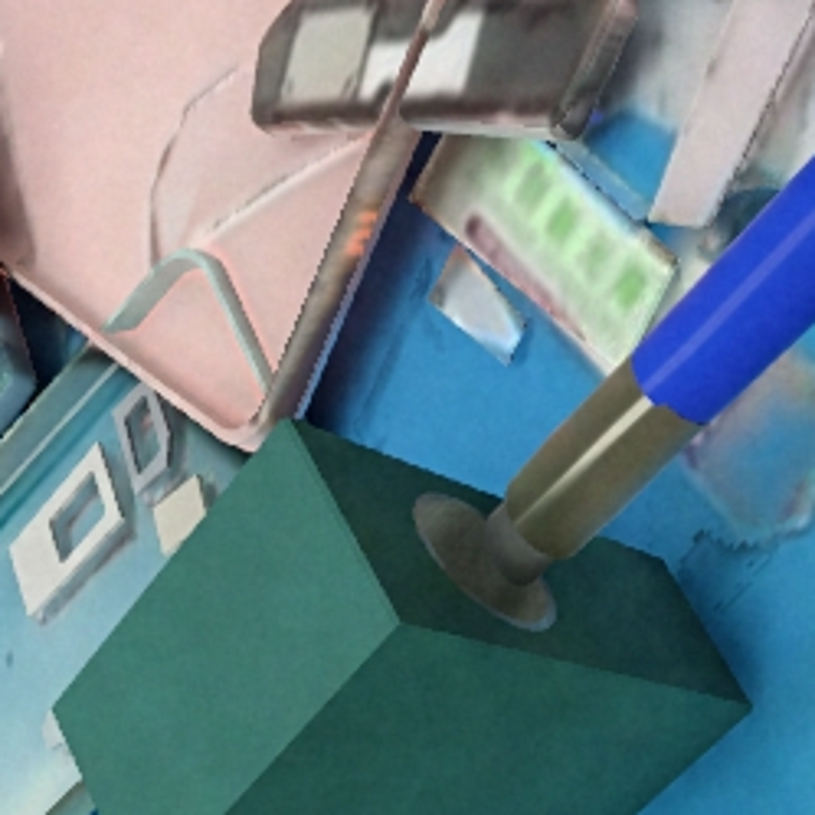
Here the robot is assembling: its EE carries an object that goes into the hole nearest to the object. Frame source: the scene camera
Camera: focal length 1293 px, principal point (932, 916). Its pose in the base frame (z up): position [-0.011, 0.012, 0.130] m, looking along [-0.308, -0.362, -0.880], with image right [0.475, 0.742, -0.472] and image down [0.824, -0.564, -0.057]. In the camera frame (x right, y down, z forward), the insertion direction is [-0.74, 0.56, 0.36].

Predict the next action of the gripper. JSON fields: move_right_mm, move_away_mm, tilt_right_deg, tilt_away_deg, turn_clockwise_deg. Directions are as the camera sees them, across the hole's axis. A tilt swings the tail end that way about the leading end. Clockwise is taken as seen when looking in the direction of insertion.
{"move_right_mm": -0.8, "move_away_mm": -2.1, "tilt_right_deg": -1, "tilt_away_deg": 18, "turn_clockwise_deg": 0}

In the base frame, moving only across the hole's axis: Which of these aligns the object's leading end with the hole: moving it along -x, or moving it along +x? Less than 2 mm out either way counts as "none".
none

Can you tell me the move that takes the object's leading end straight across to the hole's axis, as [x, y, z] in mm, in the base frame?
[0.9, 0.0, 2.1]

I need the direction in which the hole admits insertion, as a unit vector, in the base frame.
[0.00, -1.00, 0.00]

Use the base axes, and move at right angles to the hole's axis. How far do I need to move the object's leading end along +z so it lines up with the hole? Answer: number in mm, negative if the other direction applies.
+2.1

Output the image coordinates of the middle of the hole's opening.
(487, 561)

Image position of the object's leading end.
(511, 549)

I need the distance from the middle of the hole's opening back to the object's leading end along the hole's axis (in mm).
1.8

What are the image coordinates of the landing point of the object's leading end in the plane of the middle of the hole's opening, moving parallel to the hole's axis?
(500, 561)

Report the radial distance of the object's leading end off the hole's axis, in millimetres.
2.2

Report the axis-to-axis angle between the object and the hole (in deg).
18
